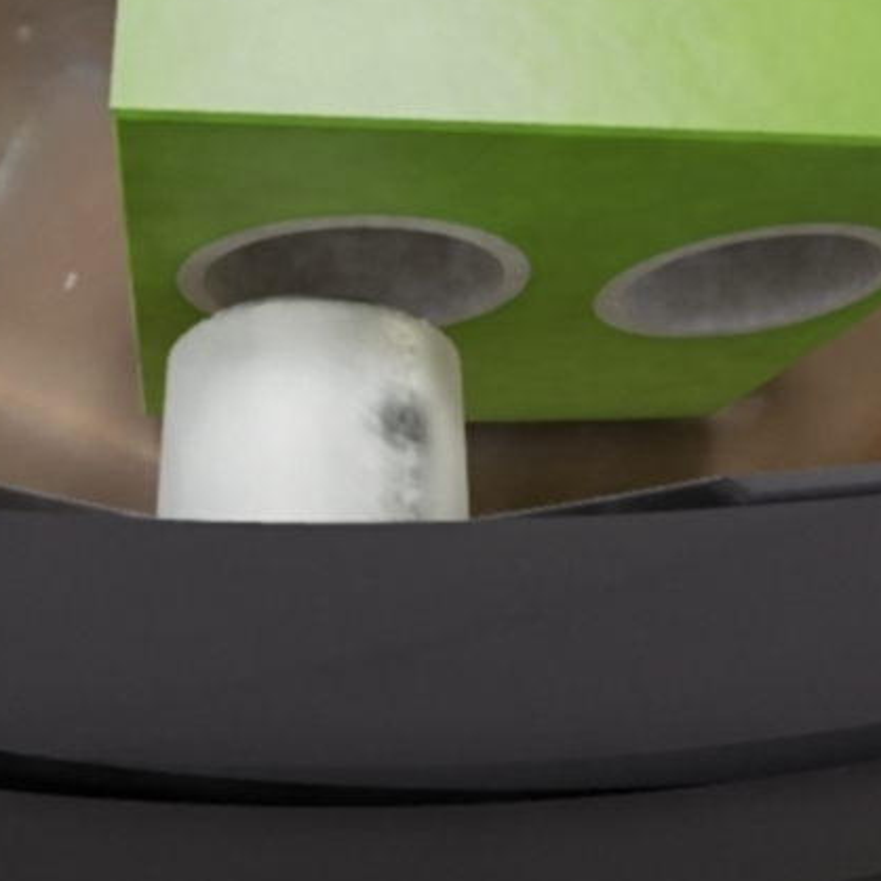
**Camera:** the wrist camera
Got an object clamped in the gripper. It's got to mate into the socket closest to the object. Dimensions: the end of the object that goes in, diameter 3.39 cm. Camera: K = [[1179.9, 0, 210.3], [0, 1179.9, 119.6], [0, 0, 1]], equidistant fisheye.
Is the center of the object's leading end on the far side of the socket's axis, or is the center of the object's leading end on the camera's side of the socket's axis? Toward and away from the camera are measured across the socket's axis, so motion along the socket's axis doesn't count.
Far side
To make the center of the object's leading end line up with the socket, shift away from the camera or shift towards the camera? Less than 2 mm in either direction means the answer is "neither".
Towards
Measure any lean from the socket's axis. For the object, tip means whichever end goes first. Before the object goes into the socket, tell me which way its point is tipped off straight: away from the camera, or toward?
Away
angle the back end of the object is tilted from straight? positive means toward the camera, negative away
+10°
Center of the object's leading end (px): (313, 359)
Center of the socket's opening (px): (353, 284)
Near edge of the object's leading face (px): (310, 287)
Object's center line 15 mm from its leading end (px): (313, 478)
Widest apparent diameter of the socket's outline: 302 px
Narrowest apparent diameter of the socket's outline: 103 px
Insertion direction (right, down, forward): [0.03, -0.89, 0.46]
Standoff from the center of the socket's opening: 7.2 mm
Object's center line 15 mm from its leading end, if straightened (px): (314, 484)
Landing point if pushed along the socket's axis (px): (313, 300)
